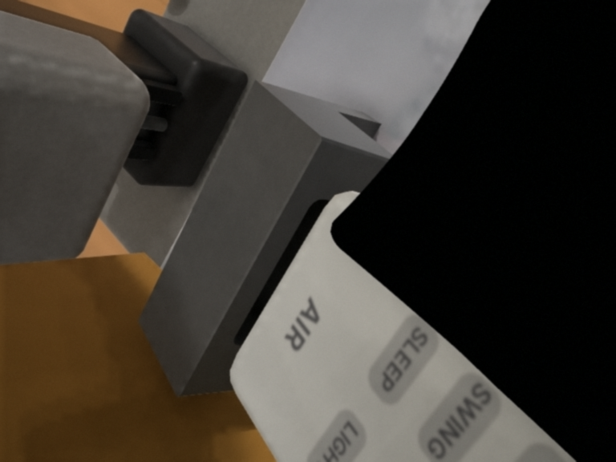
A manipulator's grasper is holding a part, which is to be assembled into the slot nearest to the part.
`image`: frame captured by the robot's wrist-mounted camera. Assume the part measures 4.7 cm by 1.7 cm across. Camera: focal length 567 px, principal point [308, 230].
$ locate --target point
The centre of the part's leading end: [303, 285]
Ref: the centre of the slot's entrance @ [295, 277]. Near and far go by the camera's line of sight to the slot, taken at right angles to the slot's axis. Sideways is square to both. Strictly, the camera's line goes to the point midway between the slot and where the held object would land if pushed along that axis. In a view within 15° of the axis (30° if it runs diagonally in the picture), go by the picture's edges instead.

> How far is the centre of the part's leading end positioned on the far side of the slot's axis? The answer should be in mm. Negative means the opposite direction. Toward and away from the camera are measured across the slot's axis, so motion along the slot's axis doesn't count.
-31.7
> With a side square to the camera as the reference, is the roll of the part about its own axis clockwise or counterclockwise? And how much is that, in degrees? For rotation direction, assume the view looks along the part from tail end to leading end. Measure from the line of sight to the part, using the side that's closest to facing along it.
counterclockwise, 30°
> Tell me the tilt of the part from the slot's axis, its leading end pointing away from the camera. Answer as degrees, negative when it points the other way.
0
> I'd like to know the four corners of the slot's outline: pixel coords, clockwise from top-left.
[315, 197], [363, 207], [279, 343], [229, 345]
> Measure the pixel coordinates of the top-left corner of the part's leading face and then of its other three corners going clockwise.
[330, 185], [386, 200], [281, 364], [222, 368]
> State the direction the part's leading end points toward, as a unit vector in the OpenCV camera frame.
[-0.54, -0.57, 0.62]
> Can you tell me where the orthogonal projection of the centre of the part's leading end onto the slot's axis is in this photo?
[350, 344]
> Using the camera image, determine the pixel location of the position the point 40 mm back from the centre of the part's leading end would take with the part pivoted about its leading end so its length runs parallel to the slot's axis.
[441, 453]
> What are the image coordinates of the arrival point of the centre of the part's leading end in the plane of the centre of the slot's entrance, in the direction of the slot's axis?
[243, 213]
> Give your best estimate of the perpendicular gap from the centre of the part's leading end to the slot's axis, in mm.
31.7 mm
